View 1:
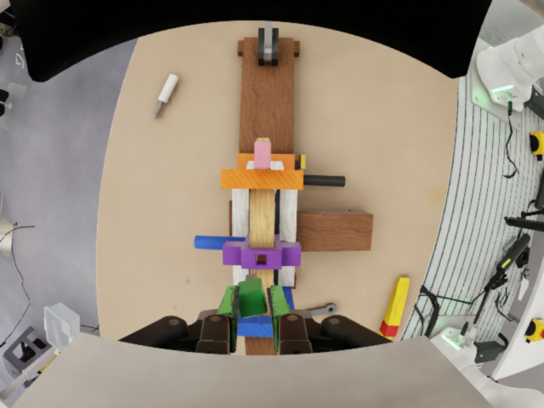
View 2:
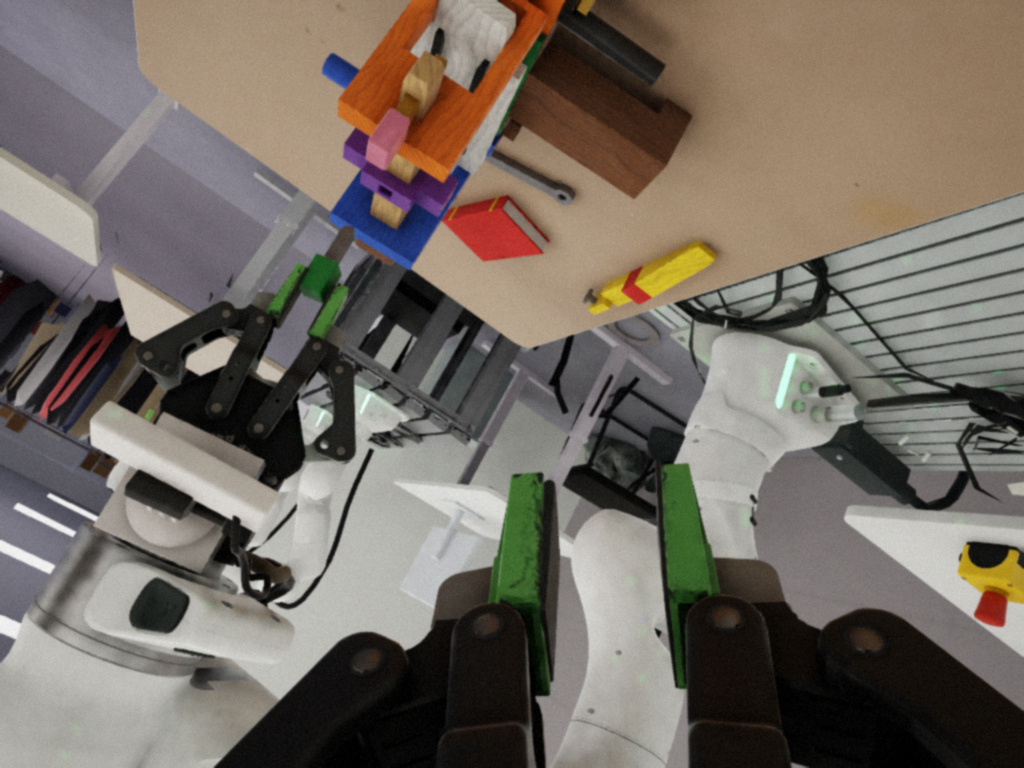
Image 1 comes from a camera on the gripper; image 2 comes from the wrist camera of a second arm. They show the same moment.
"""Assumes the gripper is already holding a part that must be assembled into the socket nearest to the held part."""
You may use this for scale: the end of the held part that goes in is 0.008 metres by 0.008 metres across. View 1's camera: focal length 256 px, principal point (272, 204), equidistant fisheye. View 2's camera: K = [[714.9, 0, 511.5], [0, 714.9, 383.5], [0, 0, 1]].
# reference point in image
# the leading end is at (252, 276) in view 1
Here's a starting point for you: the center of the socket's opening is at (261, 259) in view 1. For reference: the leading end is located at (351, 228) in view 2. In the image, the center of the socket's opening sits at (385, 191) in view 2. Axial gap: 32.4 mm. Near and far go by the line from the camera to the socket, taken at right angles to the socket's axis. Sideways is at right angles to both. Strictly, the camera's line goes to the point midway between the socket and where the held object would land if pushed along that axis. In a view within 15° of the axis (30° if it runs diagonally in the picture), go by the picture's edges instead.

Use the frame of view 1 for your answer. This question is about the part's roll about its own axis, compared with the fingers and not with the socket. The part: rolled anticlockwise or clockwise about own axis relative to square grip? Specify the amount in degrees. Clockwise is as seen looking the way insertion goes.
Unclear from this view: somewhere between 3° anticlockwise and 31° anticlockwise. A closer look or another angle would help.
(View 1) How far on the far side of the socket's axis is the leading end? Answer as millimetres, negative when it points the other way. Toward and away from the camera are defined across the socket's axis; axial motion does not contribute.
3.8
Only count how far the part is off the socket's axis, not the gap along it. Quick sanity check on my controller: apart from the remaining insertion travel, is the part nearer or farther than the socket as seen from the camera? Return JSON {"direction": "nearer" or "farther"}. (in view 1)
{"direction": "farther"}
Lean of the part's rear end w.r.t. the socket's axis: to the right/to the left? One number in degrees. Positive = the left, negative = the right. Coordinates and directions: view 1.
-3
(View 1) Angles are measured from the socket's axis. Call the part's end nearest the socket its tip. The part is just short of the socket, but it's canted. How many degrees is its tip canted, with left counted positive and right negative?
+3°
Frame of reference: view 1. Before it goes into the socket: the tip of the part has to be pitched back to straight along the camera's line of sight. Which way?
Toward the lens
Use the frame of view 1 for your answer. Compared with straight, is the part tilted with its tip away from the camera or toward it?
It's tilted with its tip away from the camera.
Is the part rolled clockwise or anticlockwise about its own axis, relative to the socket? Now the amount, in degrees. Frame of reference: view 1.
Unclear from this view: somewhere between 7° clockwise and 20° anticlockwise. I'd look again from closer, or from another side.
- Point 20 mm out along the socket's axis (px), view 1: (260, 267)
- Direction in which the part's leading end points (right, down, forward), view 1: [-0.06, -0.04, 1.00]
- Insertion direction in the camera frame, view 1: [0.00, -0.10, 1.00]
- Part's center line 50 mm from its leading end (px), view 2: (312, 291)
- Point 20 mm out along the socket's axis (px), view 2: (369, 215)
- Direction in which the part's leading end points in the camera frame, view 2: [0.39, -0.85, 0.35]
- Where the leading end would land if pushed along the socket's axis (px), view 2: (377, 189)
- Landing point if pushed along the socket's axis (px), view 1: (255, 263)
